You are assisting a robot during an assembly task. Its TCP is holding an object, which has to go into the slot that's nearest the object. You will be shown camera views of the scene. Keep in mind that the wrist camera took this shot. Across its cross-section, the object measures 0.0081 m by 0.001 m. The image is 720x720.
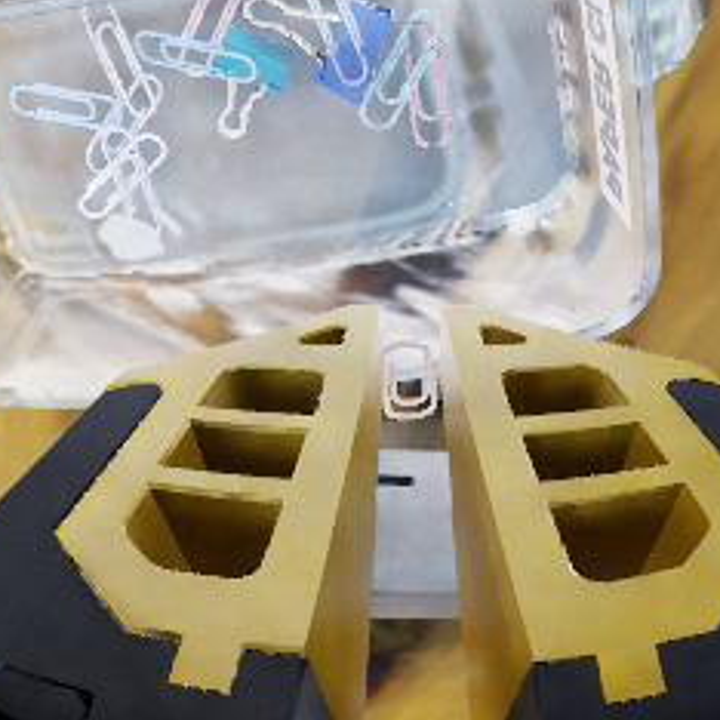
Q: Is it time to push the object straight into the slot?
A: Not yet. Tilt the object's back end 6° right and 5° away from the camera, pivoting on its leading end. Turn it 6° clockwise, as seen from its back end. Then guide it straight in.
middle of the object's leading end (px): (411, 417)
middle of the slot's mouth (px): (391, 480)
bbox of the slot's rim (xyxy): [367, 474, 415, 486]
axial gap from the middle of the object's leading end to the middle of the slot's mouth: 33 mm
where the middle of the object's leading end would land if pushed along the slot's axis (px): (392, 480)
